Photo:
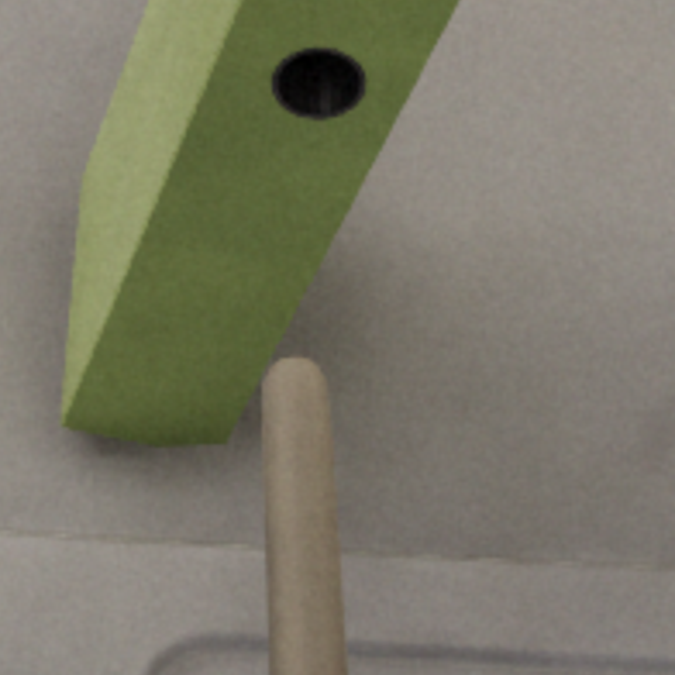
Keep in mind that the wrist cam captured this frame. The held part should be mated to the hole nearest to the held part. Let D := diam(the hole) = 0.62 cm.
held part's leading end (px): (294, 371)
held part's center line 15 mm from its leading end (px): (303, 567)
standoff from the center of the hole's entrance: 2.82 cm

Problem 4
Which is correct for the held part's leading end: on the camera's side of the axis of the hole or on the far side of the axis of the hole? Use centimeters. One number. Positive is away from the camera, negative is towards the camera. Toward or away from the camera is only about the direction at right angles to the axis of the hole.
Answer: 0.00
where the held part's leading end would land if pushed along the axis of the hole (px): (291, 84)
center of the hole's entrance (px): (318, 84)
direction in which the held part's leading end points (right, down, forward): [-0.06, -0.80, 0.60]

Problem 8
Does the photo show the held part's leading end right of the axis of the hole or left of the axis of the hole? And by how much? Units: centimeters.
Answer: left, 0.20 cm

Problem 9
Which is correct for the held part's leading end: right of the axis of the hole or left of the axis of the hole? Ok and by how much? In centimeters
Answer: left, 0.20 cm
